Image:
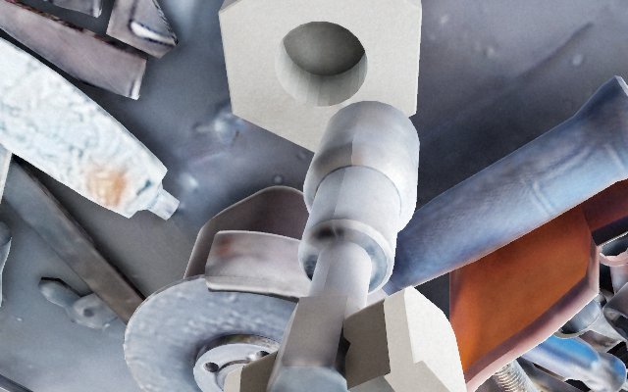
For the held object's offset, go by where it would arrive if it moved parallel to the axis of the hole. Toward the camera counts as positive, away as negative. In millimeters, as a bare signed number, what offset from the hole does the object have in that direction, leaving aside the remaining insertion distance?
-13.7
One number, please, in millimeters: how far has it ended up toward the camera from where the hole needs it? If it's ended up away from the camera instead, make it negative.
-13.7 mm
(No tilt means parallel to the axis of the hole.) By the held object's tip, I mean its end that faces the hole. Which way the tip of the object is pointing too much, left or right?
It points too much to the right.
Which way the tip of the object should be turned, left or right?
It should be turned to the left.
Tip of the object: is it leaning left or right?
Right.
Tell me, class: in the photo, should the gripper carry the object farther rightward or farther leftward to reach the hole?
It should carry it farther leftward.
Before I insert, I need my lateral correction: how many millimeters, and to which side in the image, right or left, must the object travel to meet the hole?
18.9 mm, left
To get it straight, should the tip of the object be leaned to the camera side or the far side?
Lean it 7° to the camera side.
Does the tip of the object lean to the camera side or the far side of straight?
It leans to the far side, by 7°.
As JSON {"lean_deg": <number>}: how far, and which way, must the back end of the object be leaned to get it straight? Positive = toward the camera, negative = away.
{"lean_deg": -7}
